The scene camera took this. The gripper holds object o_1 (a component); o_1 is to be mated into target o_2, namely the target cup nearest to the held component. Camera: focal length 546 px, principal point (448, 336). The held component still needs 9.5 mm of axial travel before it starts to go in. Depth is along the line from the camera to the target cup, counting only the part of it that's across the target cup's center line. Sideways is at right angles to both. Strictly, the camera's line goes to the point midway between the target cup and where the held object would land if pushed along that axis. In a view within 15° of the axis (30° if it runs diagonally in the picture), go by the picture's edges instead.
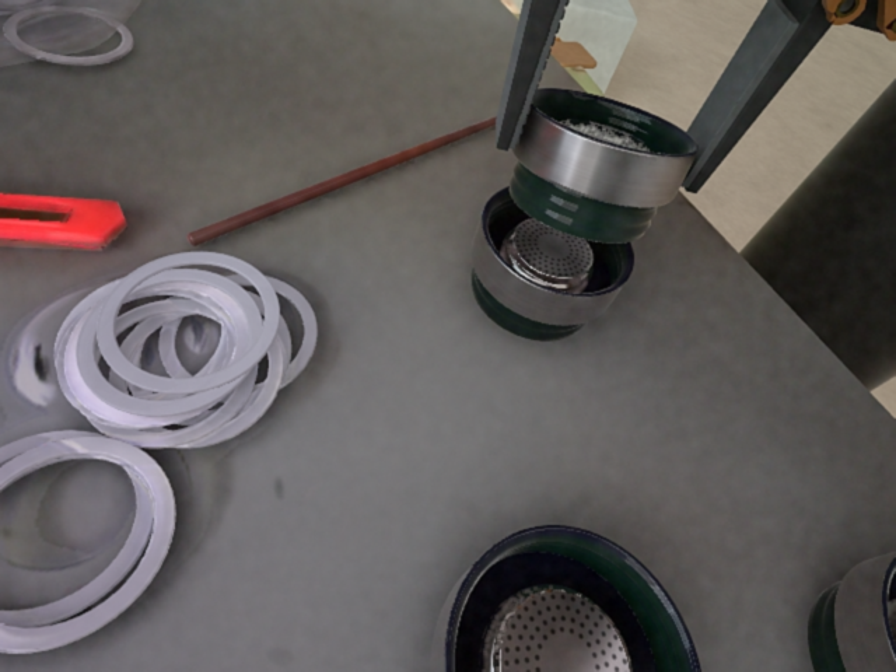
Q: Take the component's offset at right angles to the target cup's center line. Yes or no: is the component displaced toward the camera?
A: No
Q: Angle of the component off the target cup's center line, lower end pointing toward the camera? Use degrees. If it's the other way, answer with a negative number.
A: 14
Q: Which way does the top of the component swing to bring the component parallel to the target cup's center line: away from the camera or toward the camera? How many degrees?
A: 14° toward
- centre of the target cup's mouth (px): (559, 234)
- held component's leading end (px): (576, 207)
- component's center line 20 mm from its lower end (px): (594, 161)
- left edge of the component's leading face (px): (511, 183)
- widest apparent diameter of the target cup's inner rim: 153 px
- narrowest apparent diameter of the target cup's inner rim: 96 px
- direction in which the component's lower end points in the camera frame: [-0.21, 0.77, 0.61]
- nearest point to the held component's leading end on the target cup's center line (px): (567, 217)
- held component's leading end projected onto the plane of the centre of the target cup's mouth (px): (568, 223)
